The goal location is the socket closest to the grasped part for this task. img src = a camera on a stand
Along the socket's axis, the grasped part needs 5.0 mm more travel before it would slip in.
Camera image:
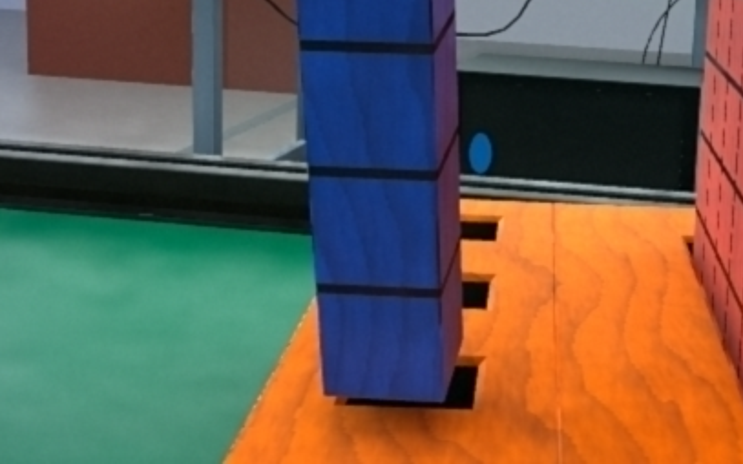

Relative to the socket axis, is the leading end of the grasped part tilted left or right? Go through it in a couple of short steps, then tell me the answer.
Leading end at (395, 367)
30 mm back along its center line: (385, 131)
If it were straight, that would be at (401, 118)
The difference has a component of 15.6 px left
At about 8.98 px/mm, that's 15.6 / 8.98 = 1.7 mm
Its rear end leans asin(1.7 / 30) = 3° that way, so its leading end points right
Answer: Right

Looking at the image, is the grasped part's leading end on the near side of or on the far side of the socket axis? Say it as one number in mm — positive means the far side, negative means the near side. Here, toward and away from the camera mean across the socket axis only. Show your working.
Leading end at (395, 367), socket at (414, 379)
Gap along the axis ≈ 5.0 mm
Pushed straight in, it lands at (394, 407)
Its miss has a component of 28.0 px to the near side
Scale that way ≈ 3.25 px/mm
Offset = 28.0 / 3.25 = 8.6 mm
Answer: -8.6

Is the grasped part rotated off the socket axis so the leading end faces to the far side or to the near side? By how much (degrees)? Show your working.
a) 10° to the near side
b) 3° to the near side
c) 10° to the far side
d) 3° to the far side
If it were straight, the grasped part would be seen about 68° from end-on
It's seen about 58° from end-on
Its rear end leans 68 - 58 = 10° to the near side, so its leading end points to the far side
Answer: c

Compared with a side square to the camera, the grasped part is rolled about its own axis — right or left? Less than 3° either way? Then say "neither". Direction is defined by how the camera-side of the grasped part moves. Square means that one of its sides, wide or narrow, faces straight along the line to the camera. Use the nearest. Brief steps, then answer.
Across its leading end, its midline runs from (337, 364) to (454, 370)
Square to the camera, that would run from (335, 371) to (455, 362)
So it's rolled about 13° left
Answer: Left

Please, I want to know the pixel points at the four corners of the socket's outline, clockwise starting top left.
(358, 353), (482, 357), (476, 408), (338, 403)

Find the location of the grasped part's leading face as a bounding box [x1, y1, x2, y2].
[322, 333, 463, 403]

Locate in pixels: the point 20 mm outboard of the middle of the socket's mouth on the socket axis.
(418, 225)
